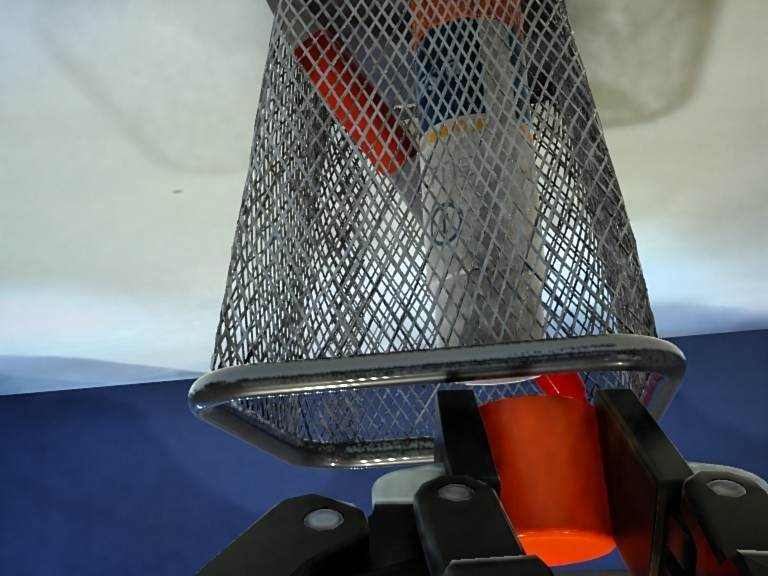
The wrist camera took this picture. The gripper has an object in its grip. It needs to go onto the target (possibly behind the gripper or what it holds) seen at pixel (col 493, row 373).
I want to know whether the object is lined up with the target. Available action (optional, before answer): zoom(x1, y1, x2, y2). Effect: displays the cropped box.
zoom(370, 196, 750, 576)
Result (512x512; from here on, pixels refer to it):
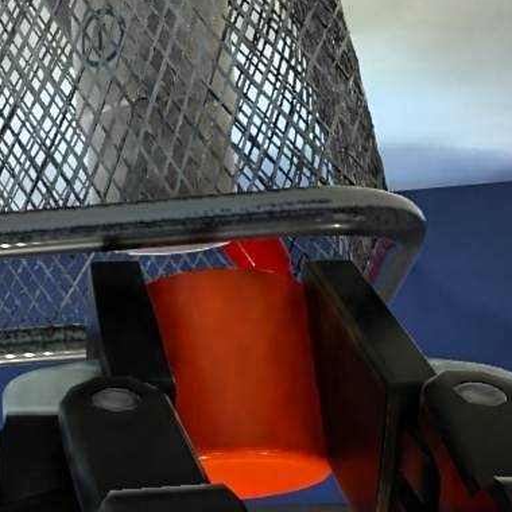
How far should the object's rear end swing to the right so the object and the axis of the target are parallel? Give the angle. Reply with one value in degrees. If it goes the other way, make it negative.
-1
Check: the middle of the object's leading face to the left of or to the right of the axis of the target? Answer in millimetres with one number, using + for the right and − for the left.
6.1
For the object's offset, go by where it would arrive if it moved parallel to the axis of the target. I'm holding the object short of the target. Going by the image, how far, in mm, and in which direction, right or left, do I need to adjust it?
6.1 mm, left
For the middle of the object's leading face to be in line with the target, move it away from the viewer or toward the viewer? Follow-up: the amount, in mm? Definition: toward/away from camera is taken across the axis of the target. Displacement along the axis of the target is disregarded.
13.4 mm away
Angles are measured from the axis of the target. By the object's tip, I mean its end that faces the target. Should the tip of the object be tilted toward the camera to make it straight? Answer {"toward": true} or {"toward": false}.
{"toward": true}
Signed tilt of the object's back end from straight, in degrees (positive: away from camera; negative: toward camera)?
-10°
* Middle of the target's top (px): (166, 238)
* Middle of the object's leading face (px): (212, 302)
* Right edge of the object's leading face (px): (308, 295)
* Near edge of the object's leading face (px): (210, 267)
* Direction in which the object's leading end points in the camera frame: [-0.02, -0.87, 0.49]
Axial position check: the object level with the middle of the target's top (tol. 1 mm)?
No
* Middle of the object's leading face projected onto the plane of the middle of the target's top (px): (204, 214)
